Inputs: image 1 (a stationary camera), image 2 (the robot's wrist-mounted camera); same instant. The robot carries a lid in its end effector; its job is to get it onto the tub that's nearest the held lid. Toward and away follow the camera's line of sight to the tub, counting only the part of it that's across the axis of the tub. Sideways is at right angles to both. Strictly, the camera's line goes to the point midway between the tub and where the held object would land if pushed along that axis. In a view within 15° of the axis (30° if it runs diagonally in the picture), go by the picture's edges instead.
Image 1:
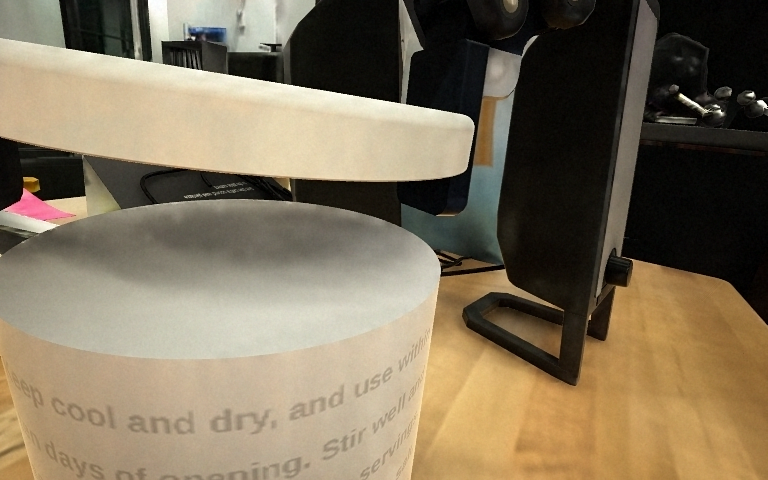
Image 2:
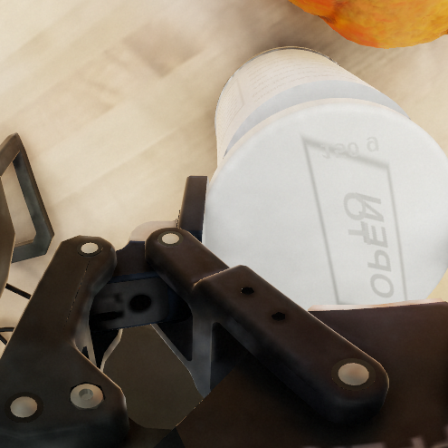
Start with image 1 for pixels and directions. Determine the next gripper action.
Swing the lid's back end 2 deg left and 2 deg to the far side, pivoting on its leading end. Shift the lid 1.4 mm left and 4.9 mm to the near side. Then guide it straight on.
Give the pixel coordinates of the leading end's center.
(260, 132)
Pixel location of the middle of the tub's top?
(253, 242)
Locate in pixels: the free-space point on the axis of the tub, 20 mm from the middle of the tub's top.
(252, 137)
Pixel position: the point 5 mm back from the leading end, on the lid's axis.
(261, 105)
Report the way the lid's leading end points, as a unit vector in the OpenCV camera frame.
[-0.15, 0.93, 0.34]
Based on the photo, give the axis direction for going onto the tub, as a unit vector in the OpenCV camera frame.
[-0.10, 0.94, 0.31]
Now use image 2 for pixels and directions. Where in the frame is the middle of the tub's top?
(326, 187)
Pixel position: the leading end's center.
(332, 227)
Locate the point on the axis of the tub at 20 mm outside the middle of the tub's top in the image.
(340, 212)
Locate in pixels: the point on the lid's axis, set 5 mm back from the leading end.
(335, 233)
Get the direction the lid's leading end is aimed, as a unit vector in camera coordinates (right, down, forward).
[0.03, -0.17, 0.98]
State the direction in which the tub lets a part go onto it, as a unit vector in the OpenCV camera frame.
[0.00, -0.22, 0.97]
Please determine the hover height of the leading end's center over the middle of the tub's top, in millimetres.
20.5 mm
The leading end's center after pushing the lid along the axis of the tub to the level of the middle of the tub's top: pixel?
(319, 199)
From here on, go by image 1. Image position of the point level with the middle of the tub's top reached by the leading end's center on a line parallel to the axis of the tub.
(260, 234)
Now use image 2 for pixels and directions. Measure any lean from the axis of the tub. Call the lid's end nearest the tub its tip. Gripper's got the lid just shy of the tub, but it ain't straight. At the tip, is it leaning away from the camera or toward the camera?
Away
